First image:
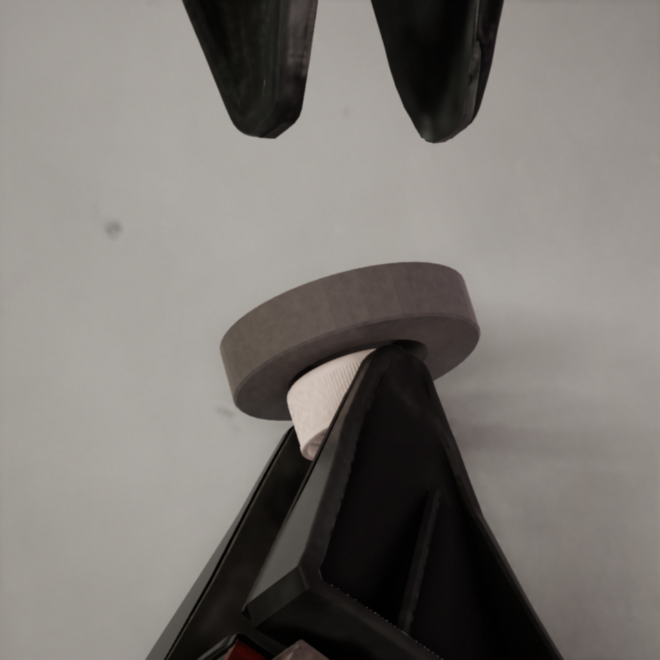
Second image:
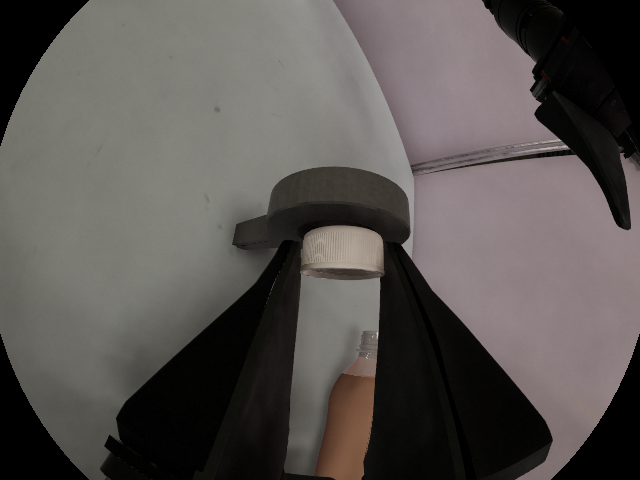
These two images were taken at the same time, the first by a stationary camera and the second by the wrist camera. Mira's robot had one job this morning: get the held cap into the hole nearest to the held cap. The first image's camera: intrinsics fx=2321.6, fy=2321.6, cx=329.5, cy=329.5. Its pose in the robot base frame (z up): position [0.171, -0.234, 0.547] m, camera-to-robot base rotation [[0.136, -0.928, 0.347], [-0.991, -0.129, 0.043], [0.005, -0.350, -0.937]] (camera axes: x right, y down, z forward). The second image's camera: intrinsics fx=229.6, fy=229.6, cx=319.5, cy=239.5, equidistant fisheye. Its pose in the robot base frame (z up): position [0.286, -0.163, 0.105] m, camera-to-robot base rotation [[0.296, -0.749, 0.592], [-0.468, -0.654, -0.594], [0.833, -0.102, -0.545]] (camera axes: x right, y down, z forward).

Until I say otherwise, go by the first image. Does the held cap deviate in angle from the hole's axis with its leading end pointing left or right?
left

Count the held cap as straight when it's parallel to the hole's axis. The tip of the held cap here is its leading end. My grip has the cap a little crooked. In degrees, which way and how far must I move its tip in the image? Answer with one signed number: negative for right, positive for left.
-2°

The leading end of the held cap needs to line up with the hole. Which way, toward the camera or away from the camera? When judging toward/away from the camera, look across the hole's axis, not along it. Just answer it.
away
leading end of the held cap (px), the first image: (348, 375)
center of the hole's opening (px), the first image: (358, 370)
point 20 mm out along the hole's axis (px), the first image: (382, 453)
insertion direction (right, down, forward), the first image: [-0.26, -0.90, 0.34]
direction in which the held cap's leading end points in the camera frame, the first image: [-0.30, -0.89, 0.34]
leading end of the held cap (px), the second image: (343, 237)
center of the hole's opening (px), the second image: (337, 236)
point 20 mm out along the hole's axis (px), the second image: (333, 287)
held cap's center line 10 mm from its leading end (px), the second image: (342, 264)
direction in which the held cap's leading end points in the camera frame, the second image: [0.06, -0.96, 0.28]
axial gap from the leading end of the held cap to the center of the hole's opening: 2 mm
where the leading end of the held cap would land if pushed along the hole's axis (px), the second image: (343, 232)
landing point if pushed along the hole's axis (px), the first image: (346, 367)

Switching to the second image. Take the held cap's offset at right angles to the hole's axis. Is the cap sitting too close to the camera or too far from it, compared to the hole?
Too close

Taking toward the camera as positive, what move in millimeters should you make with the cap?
-5 mm

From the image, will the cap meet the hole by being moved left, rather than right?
Yes
